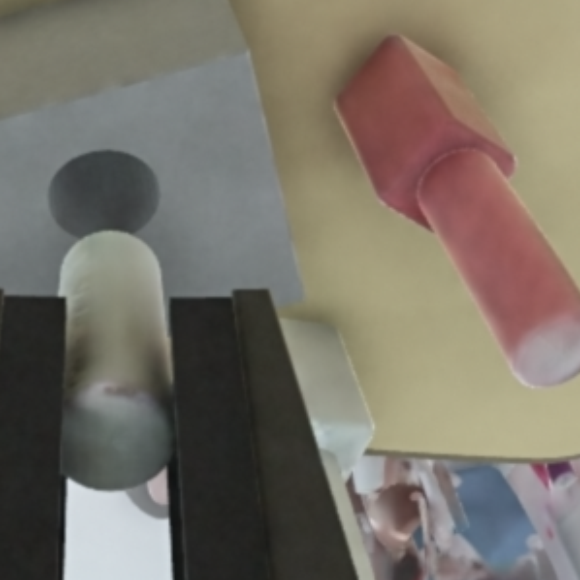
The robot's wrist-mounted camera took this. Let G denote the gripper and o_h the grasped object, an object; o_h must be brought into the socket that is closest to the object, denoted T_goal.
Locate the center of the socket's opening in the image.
[104, 196]

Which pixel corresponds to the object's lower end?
[110, 273]

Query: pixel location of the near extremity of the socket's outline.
[97, 149]

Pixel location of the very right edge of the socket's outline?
[160, 189]

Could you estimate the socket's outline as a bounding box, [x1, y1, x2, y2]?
[47, 150, 159, 241]

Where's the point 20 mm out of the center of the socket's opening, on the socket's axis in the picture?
[114, 271]

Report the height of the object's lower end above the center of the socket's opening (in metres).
0.0194

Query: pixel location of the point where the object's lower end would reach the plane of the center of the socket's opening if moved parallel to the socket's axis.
[100, 200]

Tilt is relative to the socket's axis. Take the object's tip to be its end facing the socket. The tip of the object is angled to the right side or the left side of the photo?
It is angled to the right side.

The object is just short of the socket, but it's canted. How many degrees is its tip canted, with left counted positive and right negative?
-2°

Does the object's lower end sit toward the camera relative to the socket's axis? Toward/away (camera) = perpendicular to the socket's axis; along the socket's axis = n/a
No

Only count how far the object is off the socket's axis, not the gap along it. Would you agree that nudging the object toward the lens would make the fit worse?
No

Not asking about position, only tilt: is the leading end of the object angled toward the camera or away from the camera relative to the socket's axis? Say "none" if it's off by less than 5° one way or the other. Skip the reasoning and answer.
Away

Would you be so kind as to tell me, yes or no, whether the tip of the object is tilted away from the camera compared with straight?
Yes

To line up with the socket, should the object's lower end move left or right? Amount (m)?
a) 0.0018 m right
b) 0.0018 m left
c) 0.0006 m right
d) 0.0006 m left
c

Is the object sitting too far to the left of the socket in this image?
Yes
